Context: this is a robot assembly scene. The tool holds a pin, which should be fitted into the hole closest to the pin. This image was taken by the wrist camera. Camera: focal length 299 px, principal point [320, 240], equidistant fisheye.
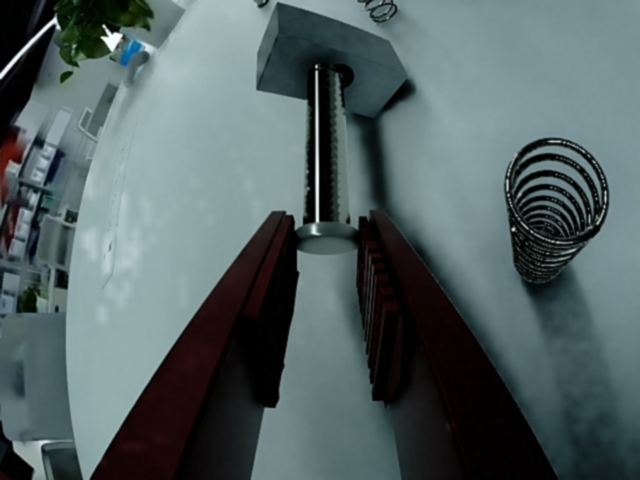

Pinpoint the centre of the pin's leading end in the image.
[325, 75]

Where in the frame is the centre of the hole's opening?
[336, 77]

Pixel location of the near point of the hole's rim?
[333, 64]

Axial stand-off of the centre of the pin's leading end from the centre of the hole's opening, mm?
3 mm

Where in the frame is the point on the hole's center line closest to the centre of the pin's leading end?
[338, 82]

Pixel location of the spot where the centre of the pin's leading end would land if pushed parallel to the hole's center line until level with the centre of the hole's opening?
[324, 71]

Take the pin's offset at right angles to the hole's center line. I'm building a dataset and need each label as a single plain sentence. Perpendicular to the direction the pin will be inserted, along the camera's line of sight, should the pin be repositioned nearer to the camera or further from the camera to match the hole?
It should be repositioned further from the camera.

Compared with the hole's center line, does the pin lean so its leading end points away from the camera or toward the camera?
Toward

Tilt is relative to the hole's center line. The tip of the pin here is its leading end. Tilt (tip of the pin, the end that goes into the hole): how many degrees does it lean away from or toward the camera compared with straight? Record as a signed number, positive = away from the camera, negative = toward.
-2°

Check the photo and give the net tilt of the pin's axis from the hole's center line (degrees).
8°
